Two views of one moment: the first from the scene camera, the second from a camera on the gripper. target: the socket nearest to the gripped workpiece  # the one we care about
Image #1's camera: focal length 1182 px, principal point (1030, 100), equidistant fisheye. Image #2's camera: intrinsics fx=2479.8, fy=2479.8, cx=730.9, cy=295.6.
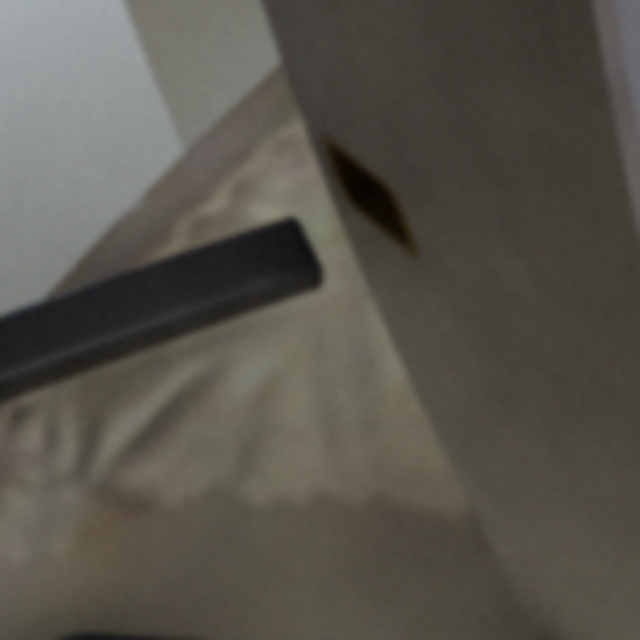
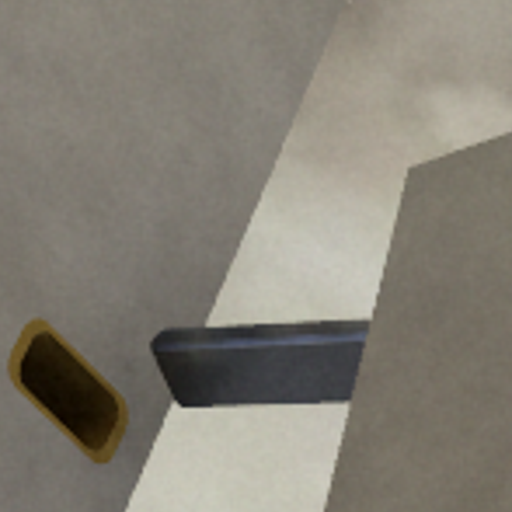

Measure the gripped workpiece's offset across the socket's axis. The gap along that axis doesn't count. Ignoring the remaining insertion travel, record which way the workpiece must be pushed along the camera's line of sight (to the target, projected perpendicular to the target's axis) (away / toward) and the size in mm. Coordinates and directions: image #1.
Toward, 5.6 mm

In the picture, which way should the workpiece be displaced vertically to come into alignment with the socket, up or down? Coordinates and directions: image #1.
Up

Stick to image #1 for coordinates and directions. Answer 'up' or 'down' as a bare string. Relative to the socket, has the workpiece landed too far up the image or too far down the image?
down

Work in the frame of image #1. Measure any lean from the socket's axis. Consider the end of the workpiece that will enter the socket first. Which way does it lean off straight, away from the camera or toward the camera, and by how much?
Toward the camera, 2°

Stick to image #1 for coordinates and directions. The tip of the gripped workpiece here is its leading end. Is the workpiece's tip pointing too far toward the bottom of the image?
Yes

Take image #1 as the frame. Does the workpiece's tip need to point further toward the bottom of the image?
No

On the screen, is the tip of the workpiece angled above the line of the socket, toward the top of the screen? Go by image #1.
No
